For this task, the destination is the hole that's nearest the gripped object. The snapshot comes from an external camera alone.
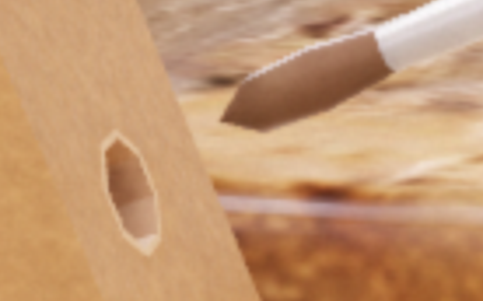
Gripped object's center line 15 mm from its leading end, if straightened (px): (361, 73)
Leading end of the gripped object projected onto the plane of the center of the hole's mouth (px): (128, 151)
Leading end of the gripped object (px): (218, 121)

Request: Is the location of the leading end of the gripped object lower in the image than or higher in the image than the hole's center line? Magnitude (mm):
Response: 3.8 mm higher

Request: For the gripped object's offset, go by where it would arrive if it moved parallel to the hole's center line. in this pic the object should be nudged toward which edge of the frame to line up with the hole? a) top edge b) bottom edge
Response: b

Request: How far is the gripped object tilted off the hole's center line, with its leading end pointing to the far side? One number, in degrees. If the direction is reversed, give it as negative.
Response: 0.0
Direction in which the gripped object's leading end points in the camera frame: [-0.87, 0.39, 0.29]
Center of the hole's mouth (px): (131, 192)
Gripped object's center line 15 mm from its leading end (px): (357, 62)

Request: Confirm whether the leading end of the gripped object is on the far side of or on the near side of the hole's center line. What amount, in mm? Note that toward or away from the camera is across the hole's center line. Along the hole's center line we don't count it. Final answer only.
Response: 2.4 mm to the far side

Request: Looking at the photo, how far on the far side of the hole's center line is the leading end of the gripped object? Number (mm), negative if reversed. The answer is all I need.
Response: 2.4
